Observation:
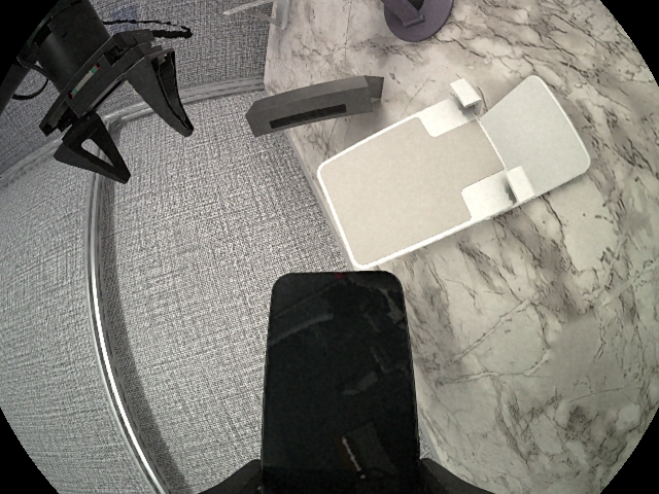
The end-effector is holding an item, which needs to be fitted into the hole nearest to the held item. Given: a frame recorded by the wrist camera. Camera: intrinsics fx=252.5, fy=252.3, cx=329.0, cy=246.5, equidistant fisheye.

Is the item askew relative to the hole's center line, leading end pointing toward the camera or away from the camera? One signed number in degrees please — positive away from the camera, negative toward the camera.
-0.9

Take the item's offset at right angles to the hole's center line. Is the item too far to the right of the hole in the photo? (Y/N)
Y

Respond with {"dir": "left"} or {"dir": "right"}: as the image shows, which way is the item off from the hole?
{"dir": "right"}

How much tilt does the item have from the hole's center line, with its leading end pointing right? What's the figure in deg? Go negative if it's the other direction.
-1.1

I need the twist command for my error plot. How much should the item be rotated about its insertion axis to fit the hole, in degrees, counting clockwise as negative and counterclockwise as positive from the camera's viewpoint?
11.0°

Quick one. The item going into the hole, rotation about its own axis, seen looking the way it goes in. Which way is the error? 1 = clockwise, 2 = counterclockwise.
1

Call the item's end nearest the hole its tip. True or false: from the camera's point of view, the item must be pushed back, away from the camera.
False

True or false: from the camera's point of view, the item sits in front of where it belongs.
False

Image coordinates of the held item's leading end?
(336, 273)

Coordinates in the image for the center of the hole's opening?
(307, 116)

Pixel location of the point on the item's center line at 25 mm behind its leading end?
(337, 315)

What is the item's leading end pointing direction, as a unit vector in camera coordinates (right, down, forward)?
[-0.01, -0.81, 0.58]

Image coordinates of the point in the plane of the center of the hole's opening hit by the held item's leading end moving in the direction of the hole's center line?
(334, 141)

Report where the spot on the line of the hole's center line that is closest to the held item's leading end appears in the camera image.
(285, 244)
